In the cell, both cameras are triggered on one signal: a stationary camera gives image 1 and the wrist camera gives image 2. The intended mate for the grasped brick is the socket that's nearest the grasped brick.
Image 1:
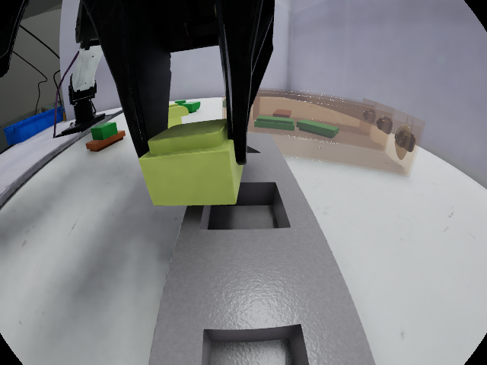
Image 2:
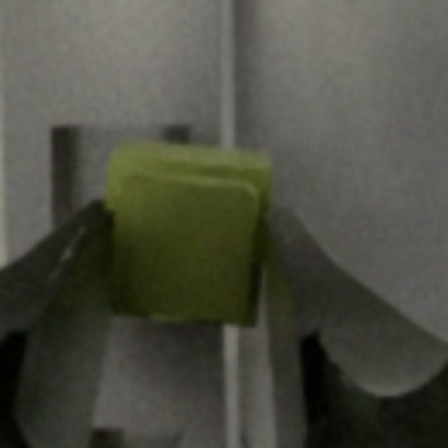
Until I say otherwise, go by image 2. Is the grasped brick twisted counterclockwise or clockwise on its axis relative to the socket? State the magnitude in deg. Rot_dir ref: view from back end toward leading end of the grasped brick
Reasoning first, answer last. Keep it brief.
Across its leading end, its midline runs from (116, 209) to (260, 223)
Matched to the socket, that would run from (116, 217) to (260, 215)
So it's rolled about 7° clockwise
Answer: clockwise, 7 degrees
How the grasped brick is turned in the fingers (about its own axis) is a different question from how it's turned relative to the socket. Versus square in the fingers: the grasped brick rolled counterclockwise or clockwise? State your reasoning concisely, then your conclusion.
Across its leading end, its midline runs from (116, 209) to (260, 223)
Square in the fingers, that would run from (116, 216) to (260, 216)
So it's rolled about 5° clockwise
Answer: clockwise
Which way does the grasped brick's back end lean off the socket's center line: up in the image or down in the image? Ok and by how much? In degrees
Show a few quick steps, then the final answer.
Leading end at (188, 216)
20 mm back along its center line: (183, 244)
If it were straight, that would be at (172, 239)
The difference has a component of 4.6 px down in the image
At about 5.13 px/mm, that's 4.6 / 5.13 = 0.9 mm
Its back end leans asin(0.9 / 20) = 3° that way, so its leading end points up in the image
Answer: down, 3 degrees
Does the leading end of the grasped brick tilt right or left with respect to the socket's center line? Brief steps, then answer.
Leading end at (188, 216)
20 mm back along its center line: (183, 244)
If it were straight, that would be at (172, 239)
The difference has a component of 10.9 px right
At about 5.12 px/mm, that's 10.9 / 5.12 = 2.1 mm
Its back end leans asin(2.1 / 20) = 6° that way, so its leading end points left
Answer: left
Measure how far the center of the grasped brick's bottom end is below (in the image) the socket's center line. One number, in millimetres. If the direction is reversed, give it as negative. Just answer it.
3.0
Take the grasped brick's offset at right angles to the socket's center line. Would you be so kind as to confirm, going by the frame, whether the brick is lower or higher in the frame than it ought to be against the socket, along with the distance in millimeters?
Lower, 3.0 mm
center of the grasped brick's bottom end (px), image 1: (202, 184)
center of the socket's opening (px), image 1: (243, 202)
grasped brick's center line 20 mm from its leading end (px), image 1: (193, 137)
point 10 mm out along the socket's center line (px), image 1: (244, 181)
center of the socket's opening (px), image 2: (120, 195)
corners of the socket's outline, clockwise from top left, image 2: (49, 125), (188, 124), (191, 266), (53, 264)
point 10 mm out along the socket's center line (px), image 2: (108, 204)
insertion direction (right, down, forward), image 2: [0.10, -0.03, 0.99]
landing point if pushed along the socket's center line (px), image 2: (193, 209)
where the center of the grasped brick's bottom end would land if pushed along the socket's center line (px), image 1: (204, 197)
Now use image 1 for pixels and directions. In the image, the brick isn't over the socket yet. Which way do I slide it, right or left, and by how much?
Right, 16.8 mm
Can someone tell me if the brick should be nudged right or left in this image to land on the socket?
It should be nudged right.
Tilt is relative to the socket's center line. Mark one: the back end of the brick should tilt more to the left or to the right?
right
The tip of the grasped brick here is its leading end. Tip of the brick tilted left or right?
Right
